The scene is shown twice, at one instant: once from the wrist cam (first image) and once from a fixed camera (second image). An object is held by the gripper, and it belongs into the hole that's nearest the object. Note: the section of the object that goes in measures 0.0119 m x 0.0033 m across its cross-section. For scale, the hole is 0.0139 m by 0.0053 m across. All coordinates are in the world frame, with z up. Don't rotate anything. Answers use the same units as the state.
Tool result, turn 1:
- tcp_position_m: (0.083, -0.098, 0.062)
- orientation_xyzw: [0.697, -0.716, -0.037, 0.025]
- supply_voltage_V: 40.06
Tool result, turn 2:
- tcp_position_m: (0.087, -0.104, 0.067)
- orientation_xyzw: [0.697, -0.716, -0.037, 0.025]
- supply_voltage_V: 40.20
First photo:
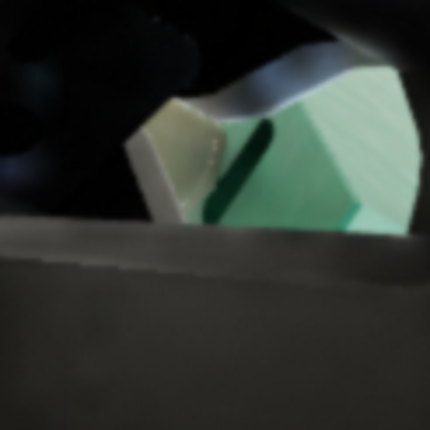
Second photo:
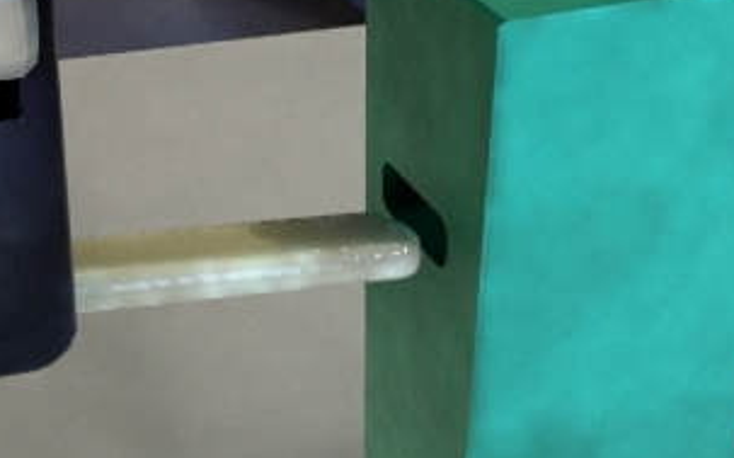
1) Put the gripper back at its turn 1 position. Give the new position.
(0.083, -0.098, 0.062)
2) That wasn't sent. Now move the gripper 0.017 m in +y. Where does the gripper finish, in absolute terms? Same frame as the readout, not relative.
(0.087, -0.087, 0.067)
